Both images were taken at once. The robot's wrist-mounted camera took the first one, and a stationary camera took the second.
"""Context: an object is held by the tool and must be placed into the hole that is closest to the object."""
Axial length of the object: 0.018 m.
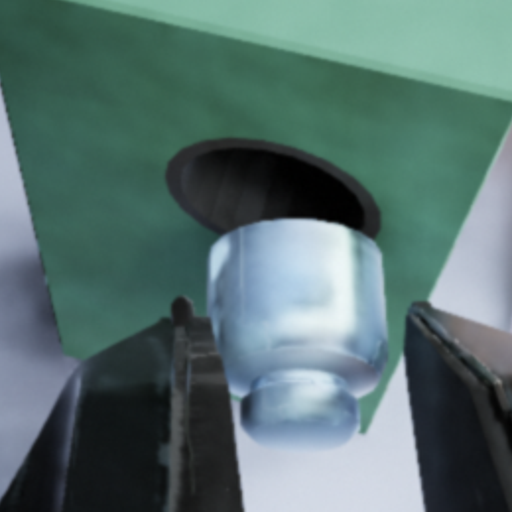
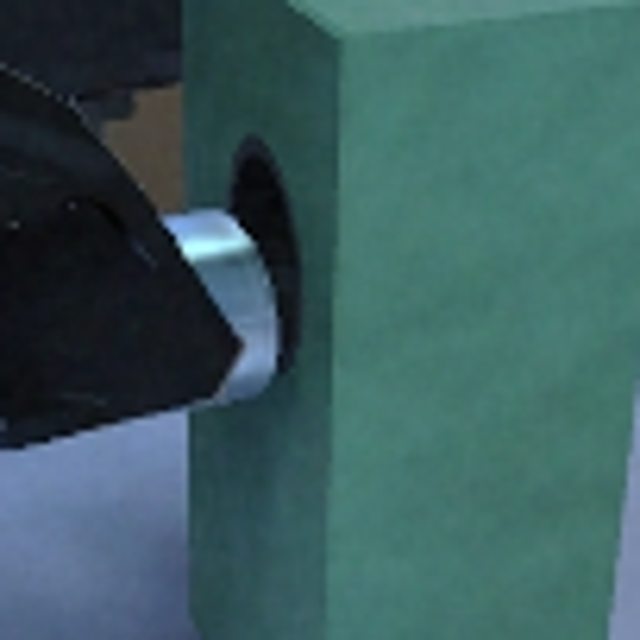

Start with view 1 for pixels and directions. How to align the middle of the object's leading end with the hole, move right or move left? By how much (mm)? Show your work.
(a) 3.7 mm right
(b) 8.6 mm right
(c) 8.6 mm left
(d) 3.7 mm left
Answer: Leading end at (294,259), hole at (271,202)
Gap along the axis ≈ 4.2 mm
Pushed straight in, it lands at (303,223)
Its miss has a component of 36.3 px right
Scale that way ≈ 9.9 px/mm
Offset = 36.3 / 9.9 = 3.7 mm
=> d
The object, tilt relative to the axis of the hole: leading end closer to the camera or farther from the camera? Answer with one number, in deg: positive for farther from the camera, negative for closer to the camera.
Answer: 2
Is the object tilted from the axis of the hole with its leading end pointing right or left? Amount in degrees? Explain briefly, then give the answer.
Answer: Leading end at (294,259)
10 mm back along its center line: (297,352)
If it were straight, that would be at (271,349)
The difference has a component of 25.9 px right
At about 10.52 px/mm, that's 25.9 / 10.52 = 2.5 mm
Its rear end leans asin(2.5 / 10) = 14° that way, so its leading end points left
=> Left, 14 deg
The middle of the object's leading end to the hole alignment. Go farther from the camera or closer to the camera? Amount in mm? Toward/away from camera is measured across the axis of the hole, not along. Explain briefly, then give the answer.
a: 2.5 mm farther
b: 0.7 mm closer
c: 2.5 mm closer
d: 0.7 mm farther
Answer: View 1: leading end at (294,259), hole at (271,202)
View 2: leading end at (228,303), hole at (262,255)
Let g be the gap along the axis, d the offset away from view 1's camera, and s the offset to the right in view 1
s ≈ 3.7 mm
In view 1 it looks 4.9 mm out along the axis: 0.87 g + 0.5 d - 0.01 s = 4.9
In view 2 it looks 3.9 mm across the axis (down is positive): 0.9 d + 0.45 s = 3.9
Solving: g = 4.2 mm, d = 2.5 mm
=> c
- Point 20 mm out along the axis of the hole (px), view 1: (221,385)
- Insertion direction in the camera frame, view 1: [0.26, -0.83, 0.50]
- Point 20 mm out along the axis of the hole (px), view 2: (46,280)
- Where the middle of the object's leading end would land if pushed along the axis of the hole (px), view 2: (274,297)
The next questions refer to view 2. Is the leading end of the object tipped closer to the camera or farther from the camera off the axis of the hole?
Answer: Farther
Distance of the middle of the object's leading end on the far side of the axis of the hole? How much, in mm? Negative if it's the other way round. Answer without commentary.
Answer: -2.1
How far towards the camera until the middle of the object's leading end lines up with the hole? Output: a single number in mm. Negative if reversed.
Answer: -2.1
